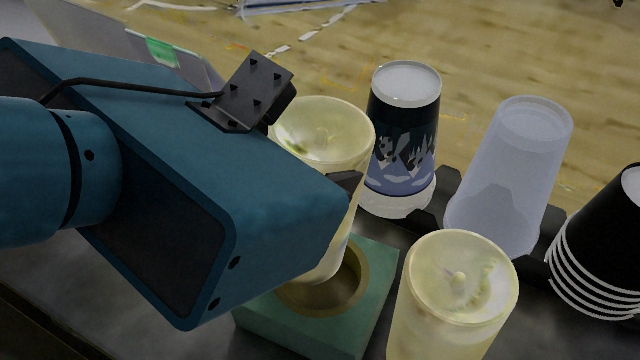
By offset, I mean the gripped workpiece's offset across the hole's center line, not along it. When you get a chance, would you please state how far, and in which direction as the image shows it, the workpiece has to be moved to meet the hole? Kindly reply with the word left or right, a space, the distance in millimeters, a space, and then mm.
right 14.2 mm
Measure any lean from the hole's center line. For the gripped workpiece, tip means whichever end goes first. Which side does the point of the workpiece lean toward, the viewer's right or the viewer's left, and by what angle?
The viewer's left, 9°
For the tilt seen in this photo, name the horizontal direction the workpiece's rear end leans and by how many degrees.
Right, 9°
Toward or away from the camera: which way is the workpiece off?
Away from the camera
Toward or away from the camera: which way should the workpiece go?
Toward the camera
